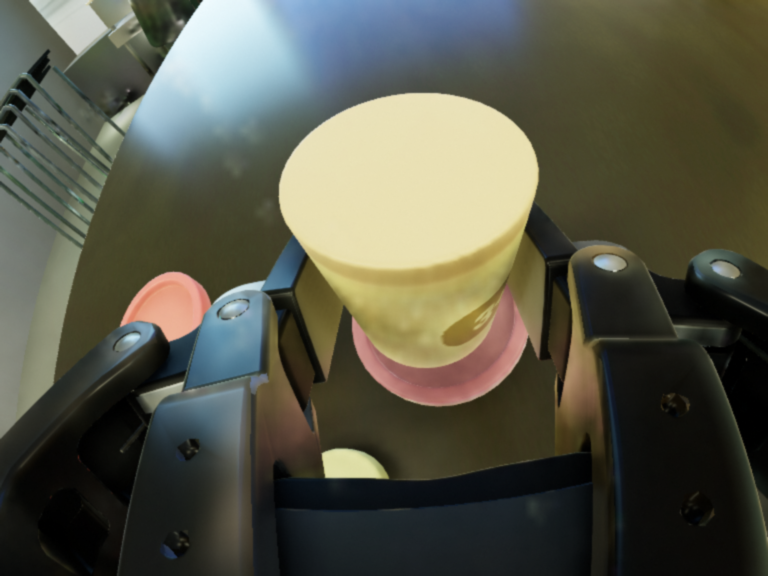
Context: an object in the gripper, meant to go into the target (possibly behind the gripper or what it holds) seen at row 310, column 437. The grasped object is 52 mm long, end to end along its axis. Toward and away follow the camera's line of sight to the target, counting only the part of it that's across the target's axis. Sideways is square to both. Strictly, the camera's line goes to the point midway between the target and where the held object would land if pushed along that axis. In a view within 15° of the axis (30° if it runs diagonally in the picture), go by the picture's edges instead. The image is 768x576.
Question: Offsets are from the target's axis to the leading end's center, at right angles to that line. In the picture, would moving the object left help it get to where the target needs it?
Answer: No
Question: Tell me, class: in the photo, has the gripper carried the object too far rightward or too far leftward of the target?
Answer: It has carried it too far leftward.
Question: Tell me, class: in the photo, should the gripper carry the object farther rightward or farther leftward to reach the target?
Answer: It should carry it farther rightward.
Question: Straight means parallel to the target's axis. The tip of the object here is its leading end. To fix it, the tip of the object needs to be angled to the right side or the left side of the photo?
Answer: It needs to be angled to the right side.
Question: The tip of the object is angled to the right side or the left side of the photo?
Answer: It is angled to the left side.
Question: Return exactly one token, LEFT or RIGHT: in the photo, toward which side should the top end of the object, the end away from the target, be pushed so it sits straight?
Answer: LEFT
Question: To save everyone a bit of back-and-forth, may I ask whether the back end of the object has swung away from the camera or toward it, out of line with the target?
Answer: Away
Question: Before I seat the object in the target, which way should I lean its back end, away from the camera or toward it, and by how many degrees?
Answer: Toward the camera, by 3 degrees.
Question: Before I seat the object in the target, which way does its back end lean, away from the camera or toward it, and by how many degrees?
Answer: Away from the camera, by 3 degrees.
